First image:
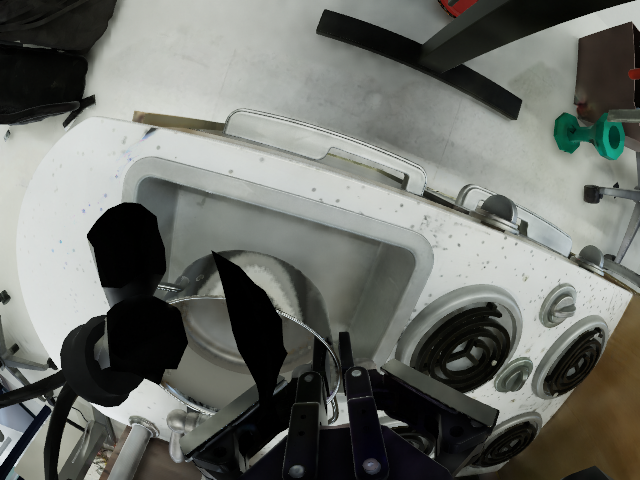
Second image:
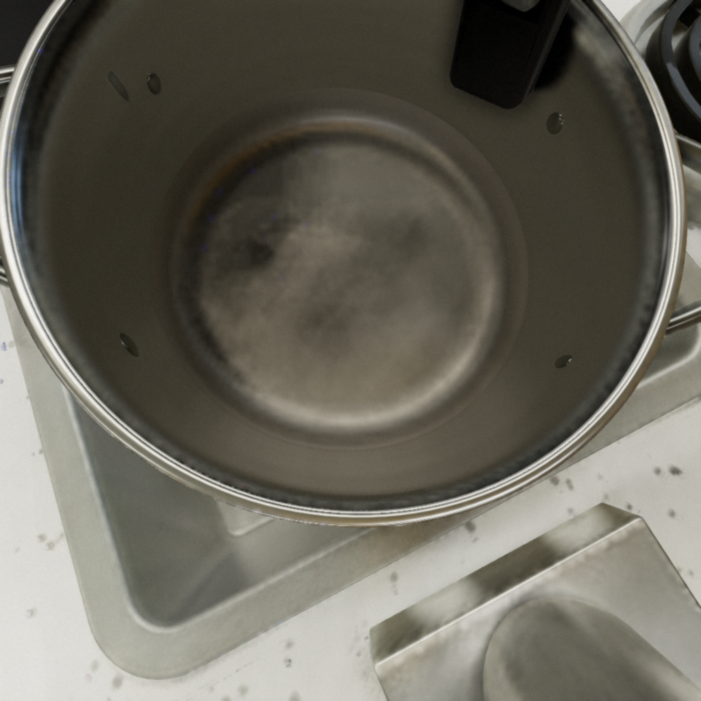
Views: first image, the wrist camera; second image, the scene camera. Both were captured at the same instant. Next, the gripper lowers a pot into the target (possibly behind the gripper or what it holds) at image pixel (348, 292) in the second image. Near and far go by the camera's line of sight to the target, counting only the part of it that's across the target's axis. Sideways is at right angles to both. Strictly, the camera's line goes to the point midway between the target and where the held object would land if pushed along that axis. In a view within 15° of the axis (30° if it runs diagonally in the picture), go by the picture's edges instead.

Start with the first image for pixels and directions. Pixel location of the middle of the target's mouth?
(253, 304)
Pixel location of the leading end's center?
(249, 312)
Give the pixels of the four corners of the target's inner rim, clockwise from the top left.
(138, 172), (422, 253), (352, 396), (131, 335)
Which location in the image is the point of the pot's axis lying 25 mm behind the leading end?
(244, 335)
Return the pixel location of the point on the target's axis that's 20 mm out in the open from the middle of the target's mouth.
(248, 318)
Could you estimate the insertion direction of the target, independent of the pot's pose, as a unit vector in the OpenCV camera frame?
[-0.02, -0.32, 0.95]
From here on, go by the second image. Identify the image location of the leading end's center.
(345, 274)
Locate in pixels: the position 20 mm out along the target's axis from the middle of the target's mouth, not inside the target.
(347, 269)
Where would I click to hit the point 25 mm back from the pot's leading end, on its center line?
(351, 244)
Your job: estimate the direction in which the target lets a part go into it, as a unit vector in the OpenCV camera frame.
[0.03, 0.24, 0.97]
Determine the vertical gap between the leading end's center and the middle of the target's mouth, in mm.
14.2
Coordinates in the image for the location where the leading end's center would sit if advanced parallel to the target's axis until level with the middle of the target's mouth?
(346, 290)
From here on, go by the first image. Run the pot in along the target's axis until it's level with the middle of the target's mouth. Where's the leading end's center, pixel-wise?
(253, 302)
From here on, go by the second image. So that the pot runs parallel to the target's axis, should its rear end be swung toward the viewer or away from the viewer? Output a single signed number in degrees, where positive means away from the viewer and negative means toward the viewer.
+7
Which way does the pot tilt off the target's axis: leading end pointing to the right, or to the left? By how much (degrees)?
6 degrees left
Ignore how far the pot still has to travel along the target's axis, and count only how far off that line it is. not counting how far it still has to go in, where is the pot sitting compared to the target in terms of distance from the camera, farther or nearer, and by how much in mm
farther, 1.1 mm
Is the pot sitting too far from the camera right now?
Yes
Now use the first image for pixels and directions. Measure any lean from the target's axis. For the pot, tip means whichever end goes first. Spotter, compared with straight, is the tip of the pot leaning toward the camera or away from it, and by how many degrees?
Toward the camera, 8°
